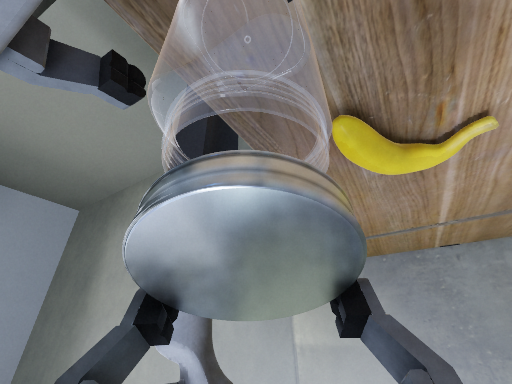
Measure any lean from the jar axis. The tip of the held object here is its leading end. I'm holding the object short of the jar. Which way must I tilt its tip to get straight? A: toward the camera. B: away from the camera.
A
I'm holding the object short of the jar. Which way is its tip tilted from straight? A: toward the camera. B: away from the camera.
B
